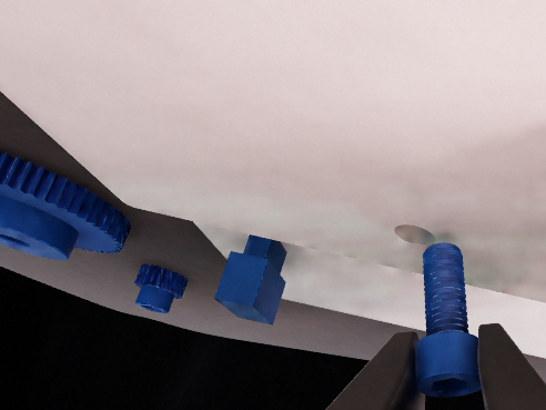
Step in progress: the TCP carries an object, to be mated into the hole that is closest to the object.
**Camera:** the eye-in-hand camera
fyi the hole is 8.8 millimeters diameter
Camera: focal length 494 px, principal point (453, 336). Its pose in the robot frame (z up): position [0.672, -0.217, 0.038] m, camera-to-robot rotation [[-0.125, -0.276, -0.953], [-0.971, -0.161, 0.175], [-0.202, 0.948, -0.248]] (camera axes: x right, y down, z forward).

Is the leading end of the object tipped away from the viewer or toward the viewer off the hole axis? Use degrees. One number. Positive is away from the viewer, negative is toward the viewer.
+14

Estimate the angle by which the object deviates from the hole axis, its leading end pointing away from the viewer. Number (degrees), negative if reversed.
+14

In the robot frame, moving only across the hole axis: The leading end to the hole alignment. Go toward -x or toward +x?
-x

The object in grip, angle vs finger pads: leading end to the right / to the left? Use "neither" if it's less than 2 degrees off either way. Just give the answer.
neither

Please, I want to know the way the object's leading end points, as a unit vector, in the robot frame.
[-0.16, 0.28, -0.95]

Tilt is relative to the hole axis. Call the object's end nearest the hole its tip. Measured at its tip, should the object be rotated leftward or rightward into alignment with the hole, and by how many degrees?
Rightward, 13°

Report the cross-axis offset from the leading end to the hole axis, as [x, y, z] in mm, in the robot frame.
[-5.1, 8.4, 0.0]

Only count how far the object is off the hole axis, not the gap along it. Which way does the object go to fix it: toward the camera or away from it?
Away from the camera, 7.2 mm.

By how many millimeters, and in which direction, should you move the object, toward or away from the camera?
7.2 mm away from the camera
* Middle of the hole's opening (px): (414, 235)
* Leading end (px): (442, 254)
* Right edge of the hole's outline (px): (434, 241)
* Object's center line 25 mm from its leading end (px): (449, 369)
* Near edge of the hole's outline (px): (416, 226)
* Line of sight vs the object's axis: 55 degrees
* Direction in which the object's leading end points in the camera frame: [-0.06, -0.90, 0.43]

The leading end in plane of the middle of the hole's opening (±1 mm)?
No
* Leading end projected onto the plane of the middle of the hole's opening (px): (448, 229)
